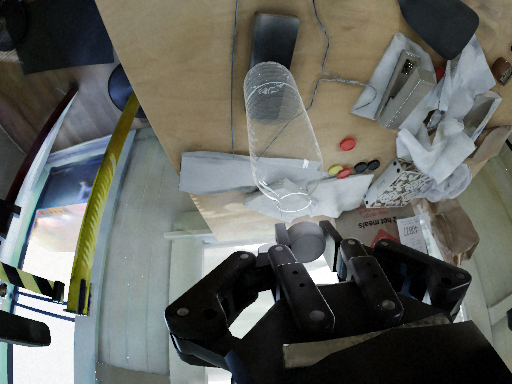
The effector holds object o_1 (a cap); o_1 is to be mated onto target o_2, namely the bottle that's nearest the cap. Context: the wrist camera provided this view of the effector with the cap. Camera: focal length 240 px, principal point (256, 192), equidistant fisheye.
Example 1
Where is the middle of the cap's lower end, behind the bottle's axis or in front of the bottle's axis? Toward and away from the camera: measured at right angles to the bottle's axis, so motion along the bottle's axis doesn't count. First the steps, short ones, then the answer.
Leading end at (303, 238), bottle at (294, 204)
Gap along the axis ≈ 31.7 mm
Pushed straight on, it lands at (295, 199)
Its miss has a component of 4.6 px toward the viewer
Scale that way ≈ 0.65 px/mm
Offset = 4.6 / 0.65 = 7.1 mm
So: In front
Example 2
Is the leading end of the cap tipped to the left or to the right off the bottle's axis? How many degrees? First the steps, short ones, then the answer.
Leading end at (303, 238)
10 mm back along its center line: (305, 247)
If it were straight, that would be at (305, 251)
The difference has a component of 0.9 px to the right
At about 1.5 px/mm, that's 0.9 / 1.5 = 0.6 mm
Its tail end leans asin(0.6 / 10) = 3° that way, so its leading end points to the left
So: Left, 3°
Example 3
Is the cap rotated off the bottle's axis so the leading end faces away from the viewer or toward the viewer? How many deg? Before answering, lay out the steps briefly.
If it were straight, the cap would be seen about 69° from end-on
It's seen about 39° from end-on
Its tail end leans 69 - 39 = 30° toward the viewer, so its leading end points away from the viewer
So: Away, 30°
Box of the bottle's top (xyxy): [277, 194, 311, 212]
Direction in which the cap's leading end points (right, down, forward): [-0.01, -0.45, 0.89]
